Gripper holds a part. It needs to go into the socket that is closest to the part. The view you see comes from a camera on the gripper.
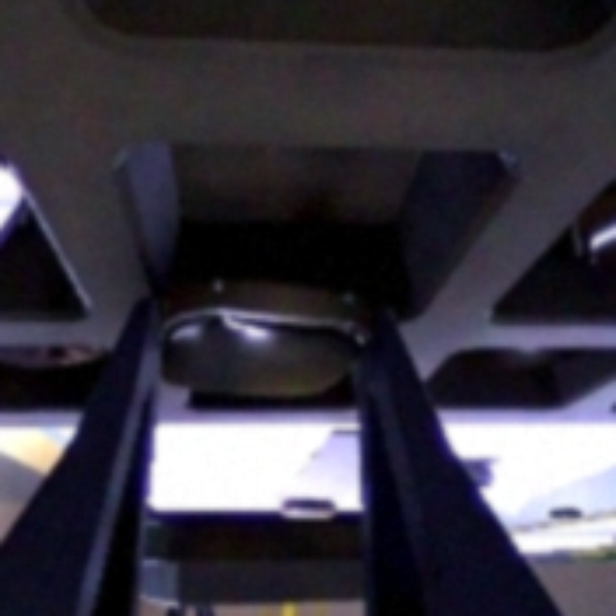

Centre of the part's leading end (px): (257, 314)
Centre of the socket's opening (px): (303, 258)
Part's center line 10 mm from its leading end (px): (256, 357)
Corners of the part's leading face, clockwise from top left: (182, 259), (372, 281), (310, 352), (167, 340)
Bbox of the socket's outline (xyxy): [108, 142, 538, 324]
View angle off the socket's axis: 61°
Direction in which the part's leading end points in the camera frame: [0.02, -0.91, 0.41]
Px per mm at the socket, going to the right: 5.2
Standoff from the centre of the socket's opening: 2.8 mm
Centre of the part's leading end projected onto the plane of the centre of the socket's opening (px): (257, 302)

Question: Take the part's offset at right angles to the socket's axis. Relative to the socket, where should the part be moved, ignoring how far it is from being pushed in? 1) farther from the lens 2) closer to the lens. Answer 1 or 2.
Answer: 2

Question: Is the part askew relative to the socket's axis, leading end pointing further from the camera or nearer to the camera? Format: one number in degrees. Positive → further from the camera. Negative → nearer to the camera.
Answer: -1
